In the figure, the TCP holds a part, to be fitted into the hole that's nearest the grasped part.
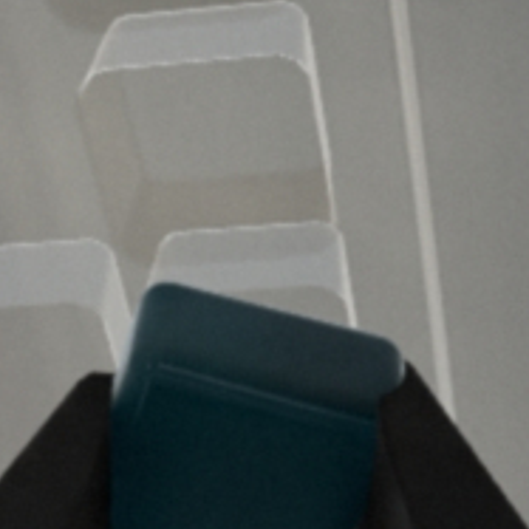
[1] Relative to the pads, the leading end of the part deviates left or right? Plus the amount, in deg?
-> 2° right
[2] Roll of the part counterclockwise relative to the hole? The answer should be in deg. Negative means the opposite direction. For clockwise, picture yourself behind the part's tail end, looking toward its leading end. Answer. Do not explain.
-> -25
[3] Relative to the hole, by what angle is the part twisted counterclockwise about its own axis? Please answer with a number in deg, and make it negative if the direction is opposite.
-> -25
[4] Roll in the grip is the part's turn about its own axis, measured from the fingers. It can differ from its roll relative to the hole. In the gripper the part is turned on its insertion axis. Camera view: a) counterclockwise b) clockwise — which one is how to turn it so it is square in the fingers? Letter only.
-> a
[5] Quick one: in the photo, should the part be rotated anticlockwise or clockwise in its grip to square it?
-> It should be rotated anticlockwise in its grip.
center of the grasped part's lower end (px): (244, 390)
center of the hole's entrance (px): (208, 166)
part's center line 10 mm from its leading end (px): (235, 489)
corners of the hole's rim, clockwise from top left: (68, 75), (308, 53), (339, 252), (119, 267)
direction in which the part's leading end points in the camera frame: [0.06, -0.54, 0.84]
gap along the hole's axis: 28.5 mm
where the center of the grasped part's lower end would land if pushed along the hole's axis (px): (268, 172)
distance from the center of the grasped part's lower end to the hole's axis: 5.7 mm
